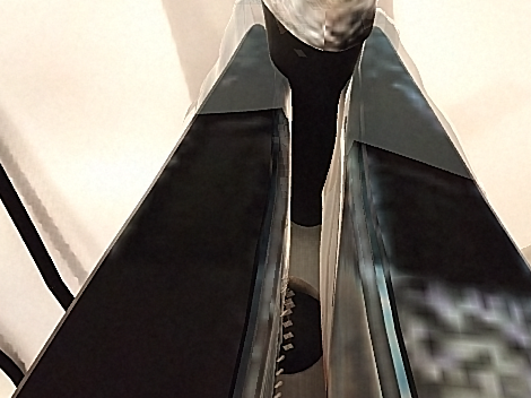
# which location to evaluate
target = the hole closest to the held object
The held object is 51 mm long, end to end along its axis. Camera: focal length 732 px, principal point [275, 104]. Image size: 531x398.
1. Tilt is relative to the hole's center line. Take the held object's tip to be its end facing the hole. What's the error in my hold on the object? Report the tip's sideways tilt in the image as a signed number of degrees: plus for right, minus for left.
-4.9°
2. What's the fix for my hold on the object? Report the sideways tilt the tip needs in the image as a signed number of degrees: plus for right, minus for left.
4.9°
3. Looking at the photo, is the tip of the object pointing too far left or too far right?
It's pointing too far left.
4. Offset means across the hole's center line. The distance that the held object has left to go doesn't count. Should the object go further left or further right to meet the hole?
left
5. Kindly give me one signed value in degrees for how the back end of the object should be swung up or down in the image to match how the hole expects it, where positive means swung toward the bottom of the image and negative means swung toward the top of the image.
+17.4°
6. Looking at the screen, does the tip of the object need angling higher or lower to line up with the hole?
Higher
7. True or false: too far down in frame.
False
